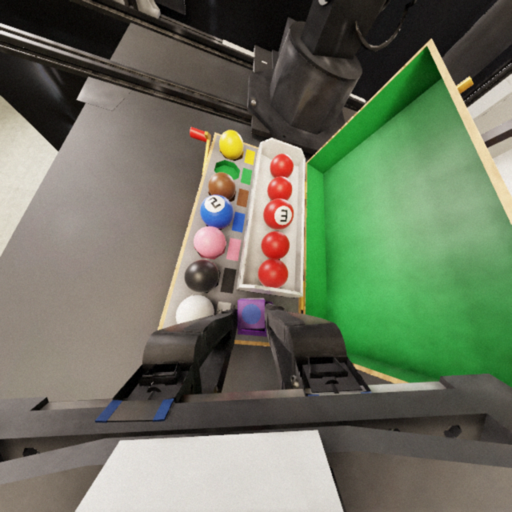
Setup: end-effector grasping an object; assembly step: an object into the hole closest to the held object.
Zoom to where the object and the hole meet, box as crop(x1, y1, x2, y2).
crop(200, 260, 300, 360)
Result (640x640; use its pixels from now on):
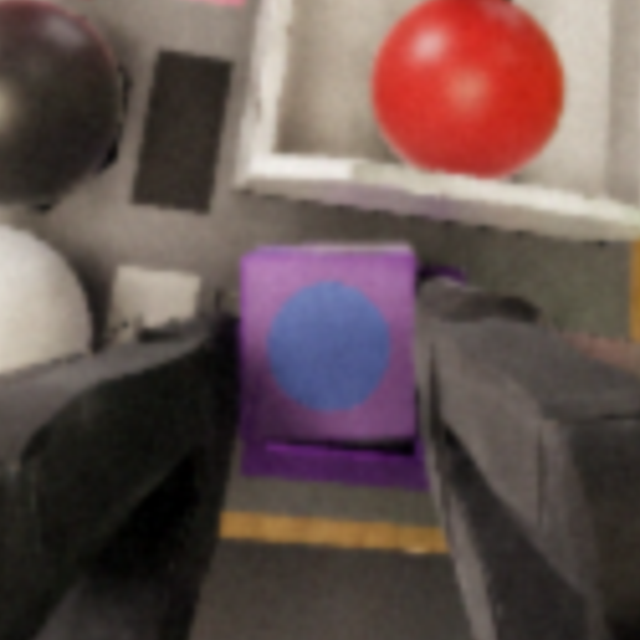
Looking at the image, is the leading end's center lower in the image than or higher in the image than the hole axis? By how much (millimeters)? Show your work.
Leading end at (334, 323), hole at (359, 367)
Gap along the axis ≈ 7.8 mm
Pushed straight in, it lands at (322, 321)
Its miss has a component of 46.0 px toward the top of the picture
Scale that way ≈ 7.06 px/mm
Offset = 46.0 / 7.06 = 6.5 mm
=> Higher, 6.5 mm
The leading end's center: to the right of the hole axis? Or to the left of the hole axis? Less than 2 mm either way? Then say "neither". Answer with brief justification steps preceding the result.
Leading end at (334, 323), hole at (359, 367)
Gap along the axis ≈ 7.8 mm
Pushed straight in, it lands at (322, 321)
Its miss has a component of 37.0 px left
Scale that way ≈ 6.44 px/mm
Offset = 37.0 / 6.44 = 5.7 mm
=> Left
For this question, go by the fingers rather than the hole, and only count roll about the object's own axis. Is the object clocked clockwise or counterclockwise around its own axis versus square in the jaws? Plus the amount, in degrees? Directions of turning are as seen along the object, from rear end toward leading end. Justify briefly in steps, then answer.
Across its leading end, its midline runs from (258, 324) to (411, 322)
Square in the fingers, that would run from (258, 327) to (411, 319)
So it's rolled about 2° clockwise
=> Clockwise, 2 deg
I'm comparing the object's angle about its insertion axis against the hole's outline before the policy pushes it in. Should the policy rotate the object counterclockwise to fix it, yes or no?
No.
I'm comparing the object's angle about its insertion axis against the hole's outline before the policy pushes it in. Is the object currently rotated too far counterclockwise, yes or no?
Yes.
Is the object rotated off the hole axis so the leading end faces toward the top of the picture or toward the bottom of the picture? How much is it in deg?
Up, 5 deg
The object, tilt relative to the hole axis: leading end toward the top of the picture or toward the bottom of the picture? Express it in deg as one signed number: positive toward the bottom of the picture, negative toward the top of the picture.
-5
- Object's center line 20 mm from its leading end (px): (329, 343)
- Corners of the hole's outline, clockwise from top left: (290, 269), (447, 292), (430, 466), (263, 448)
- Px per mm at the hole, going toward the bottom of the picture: 7.1
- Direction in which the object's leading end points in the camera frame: [0.01, 0.22, 0.98]
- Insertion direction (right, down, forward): [-0.26, 0.28, 0.92]
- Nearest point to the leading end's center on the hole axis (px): (373, 371)
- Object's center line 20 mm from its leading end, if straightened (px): (372, 329)
